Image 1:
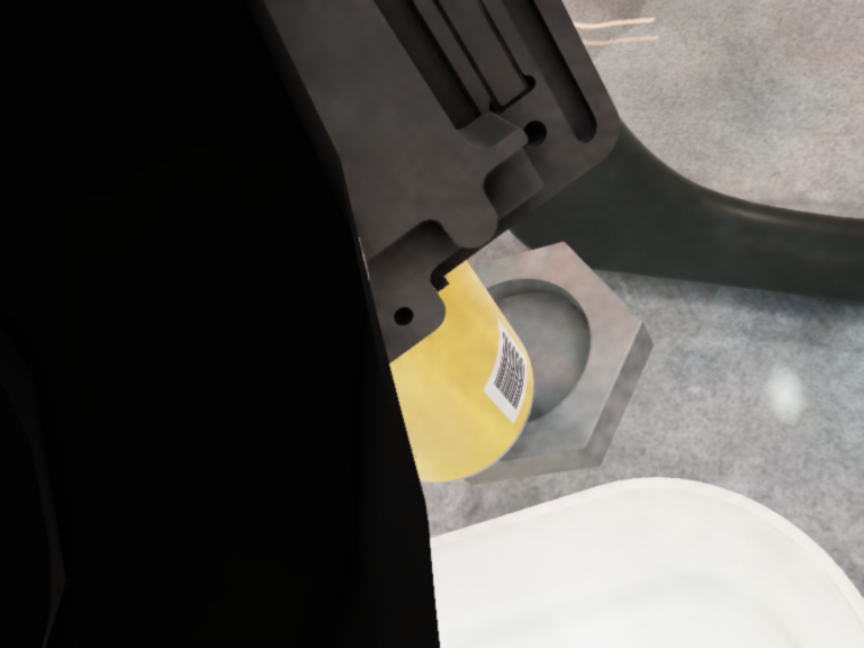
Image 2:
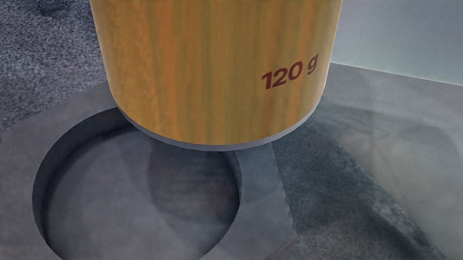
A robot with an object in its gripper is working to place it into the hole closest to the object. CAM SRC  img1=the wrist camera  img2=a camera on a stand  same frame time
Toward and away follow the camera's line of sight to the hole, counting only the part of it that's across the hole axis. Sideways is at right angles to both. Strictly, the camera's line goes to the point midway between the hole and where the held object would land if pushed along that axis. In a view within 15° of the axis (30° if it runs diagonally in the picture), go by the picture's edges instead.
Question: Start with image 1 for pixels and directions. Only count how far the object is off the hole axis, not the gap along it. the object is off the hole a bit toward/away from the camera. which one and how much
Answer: toward, 15 mm

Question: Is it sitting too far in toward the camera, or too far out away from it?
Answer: Too far in toward the camera

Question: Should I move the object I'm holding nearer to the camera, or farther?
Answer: I should move it farther.

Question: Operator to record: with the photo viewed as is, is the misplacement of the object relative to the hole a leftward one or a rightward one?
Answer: Leftward

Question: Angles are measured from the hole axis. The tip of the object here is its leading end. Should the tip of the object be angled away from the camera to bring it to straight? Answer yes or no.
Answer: no
